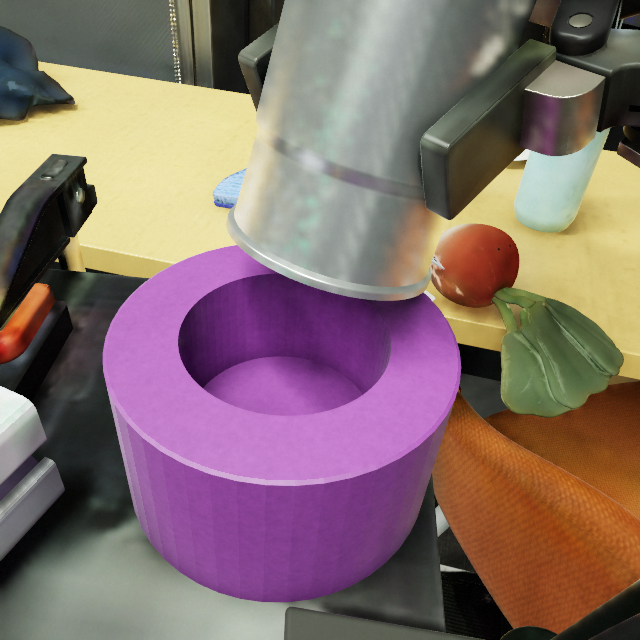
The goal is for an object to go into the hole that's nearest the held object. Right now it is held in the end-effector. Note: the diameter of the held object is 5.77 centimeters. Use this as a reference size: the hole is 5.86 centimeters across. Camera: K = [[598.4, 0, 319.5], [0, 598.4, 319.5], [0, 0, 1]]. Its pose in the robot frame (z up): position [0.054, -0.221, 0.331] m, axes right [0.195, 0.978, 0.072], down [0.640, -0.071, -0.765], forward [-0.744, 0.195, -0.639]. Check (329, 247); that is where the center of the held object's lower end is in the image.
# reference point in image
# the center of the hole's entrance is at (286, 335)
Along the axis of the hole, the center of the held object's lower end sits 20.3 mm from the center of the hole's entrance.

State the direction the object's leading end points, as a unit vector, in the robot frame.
[0.14, -0.25, -0.96]

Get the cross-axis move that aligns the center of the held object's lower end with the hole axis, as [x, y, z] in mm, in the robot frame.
[12.3, -13.3, 0.0]

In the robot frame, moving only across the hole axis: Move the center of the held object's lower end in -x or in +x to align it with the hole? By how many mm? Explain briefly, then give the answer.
Move right ≈ -10.2 mm, along [0.22, 0.97, 0.00]
Move away from the camera ≈ -15.0 mm, along [-0.97, 0.22, 0.00]
x: -10.2 × 0.22 + -15.0 × -0.97 = 12.3 mm
=> +x, 12.3 mm

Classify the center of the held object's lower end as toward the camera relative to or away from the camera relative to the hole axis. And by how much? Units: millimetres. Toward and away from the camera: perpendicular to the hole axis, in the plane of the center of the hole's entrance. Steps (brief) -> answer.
Leading end at (329, 247), hole at (286, 335)
Gap along the axis ≈ 20.3 mm
Pushed straight in, it lands at (324, 304)
Its miss has a component of 33.3 px away from the camera
Scale that way ≈ 2.23 px/mm
Offset = 33.3 / 2.23 = 14.9 mm
=> Away, 14.9 mm

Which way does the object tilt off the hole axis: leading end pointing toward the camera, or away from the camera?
Toward

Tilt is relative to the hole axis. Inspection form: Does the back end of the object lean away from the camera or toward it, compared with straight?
The back end leans 12° away from the camera.

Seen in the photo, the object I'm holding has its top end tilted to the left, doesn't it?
No

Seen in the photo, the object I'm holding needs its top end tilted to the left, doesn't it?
Yes

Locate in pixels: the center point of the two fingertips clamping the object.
(325, 144)

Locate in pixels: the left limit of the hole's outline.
(180, 327)

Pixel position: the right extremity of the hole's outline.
(391, 342)

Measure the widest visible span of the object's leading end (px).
211 px

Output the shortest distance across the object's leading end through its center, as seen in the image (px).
75 px

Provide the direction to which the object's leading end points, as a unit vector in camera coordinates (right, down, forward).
[-0.28, 0.84, 0.46]

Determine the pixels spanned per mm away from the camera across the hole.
2.4

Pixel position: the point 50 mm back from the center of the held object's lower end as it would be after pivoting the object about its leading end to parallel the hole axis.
(348, 57)

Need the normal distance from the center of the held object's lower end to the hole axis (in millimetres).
18.1 mm
